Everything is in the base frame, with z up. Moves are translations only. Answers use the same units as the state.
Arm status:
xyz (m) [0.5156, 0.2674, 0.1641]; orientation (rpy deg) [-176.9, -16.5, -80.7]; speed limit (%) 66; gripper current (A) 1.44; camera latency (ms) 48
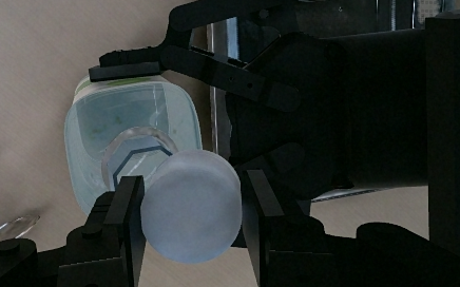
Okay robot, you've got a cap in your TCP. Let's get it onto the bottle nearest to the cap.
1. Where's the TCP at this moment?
[0.5156, 0.2674, 0.1641]

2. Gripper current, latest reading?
1.44 A

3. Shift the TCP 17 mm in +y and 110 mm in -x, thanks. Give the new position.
[0.4056, 0.2844, 0.1641]
